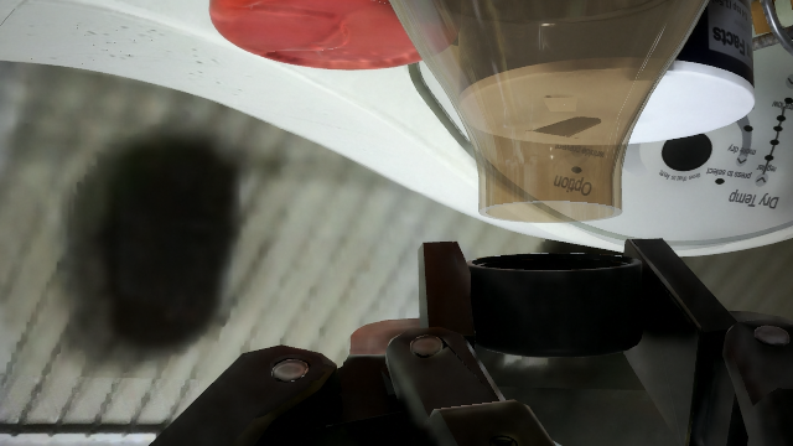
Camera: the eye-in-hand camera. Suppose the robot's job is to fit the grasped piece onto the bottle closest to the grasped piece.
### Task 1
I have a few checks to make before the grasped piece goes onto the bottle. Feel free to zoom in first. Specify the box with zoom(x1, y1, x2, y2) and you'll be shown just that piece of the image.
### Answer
zoom(410, 70, 710, 370)
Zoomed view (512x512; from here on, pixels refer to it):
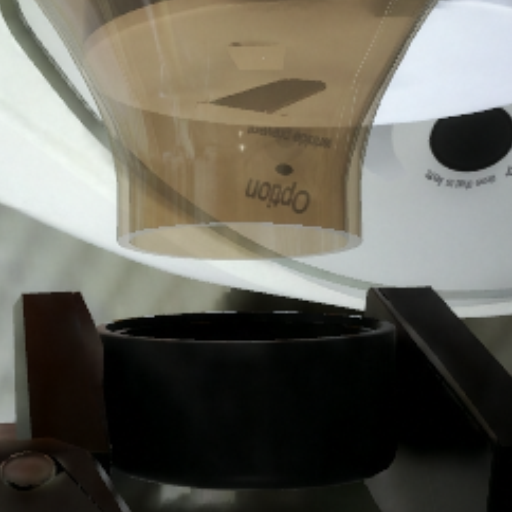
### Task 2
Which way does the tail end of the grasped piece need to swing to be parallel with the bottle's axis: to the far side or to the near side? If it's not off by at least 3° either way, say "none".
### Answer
near side
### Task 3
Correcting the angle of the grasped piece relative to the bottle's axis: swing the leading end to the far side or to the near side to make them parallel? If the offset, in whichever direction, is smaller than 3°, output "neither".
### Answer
far side
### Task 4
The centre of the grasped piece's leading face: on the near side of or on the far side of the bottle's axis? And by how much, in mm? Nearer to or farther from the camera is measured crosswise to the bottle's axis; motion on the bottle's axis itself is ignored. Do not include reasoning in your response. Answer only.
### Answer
near side, 11.0 mm
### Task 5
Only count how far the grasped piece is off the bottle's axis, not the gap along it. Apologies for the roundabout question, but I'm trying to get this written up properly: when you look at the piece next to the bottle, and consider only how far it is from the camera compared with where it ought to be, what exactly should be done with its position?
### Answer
Move it farther from the camera
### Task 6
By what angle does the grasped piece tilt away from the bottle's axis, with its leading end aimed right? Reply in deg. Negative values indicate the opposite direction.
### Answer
-2
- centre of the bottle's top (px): (238, 243)
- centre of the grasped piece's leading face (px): (241, 325)
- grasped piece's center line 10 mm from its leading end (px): (243, 424)
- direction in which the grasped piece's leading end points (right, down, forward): [-0.03, -1.00, -0.06]
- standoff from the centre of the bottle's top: 10.0 mm
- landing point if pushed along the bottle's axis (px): (242, 226)
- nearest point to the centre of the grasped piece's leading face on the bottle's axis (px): (237, 335)
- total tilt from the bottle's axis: 12°
